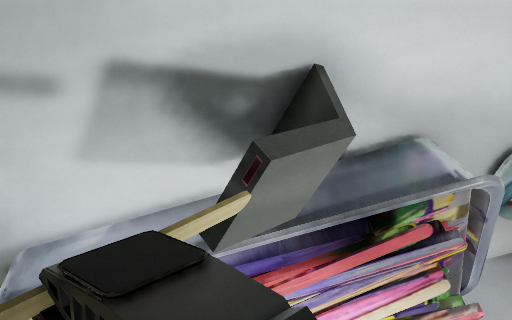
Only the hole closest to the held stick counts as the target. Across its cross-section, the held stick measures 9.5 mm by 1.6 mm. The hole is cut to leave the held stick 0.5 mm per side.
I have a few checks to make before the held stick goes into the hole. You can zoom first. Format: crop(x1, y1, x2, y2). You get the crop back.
crop(150, 90, 330, 270)
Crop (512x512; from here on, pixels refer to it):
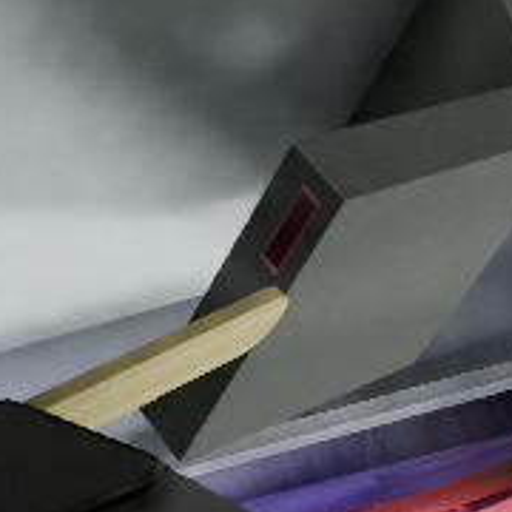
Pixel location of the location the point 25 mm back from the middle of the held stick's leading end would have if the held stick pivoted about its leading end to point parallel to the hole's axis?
(95, 376)
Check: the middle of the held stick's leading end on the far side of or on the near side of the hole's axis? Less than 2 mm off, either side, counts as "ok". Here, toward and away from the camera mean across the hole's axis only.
near side
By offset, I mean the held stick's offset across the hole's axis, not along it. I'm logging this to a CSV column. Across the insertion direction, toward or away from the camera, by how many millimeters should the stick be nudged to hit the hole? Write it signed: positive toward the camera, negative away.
-2.5
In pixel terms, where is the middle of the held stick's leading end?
(276, 311)
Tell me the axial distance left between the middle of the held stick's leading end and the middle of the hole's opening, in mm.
8.1 mm
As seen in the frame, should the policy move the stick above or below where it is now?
Above
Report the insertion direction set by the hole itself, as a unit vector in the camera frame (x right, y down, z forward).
[0.68, -0.20, 0.71]
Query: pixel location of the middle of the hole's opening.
(289, 230)
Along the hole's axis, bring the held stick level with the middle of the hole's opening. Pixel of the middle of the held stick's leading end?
(326, 292)
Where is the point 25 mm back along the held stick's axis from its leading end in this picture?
(108, 392)
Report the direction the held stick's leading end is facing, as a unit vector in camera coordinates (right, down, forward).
[0.62, -0.26, 0.74]
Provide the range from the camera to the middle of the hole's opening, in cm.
17.1 cm
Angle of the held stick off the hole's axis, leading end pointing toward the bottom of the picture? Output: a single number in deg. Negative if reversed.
-4
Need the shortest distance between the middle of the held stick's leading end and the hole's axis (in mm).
8.2 mm
